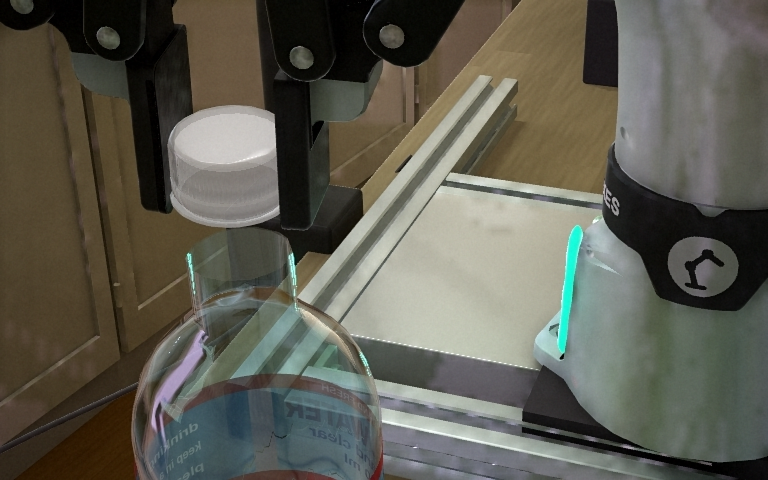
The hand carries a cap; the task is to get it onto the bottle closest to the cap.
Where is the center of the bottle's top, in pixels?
(239, 252)

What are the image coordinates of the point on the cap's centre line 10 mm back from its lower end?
(230, 153)

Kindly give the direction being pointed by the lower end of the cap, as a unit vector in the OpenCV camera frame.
[0.00, 0.80, 0.60]

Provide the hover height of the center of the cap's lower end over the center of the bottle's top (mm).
16.2

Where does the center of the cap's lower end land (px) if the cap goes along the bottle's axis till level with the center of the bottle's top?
(240, 253)

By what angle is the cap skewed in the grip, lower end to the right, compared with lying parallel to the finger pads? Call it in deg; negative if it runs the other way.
0.5

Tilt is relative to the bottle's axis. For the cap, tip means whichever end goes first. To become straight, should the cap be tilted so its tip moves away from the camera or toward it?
It should be tilted so its tip moves toward the camera.
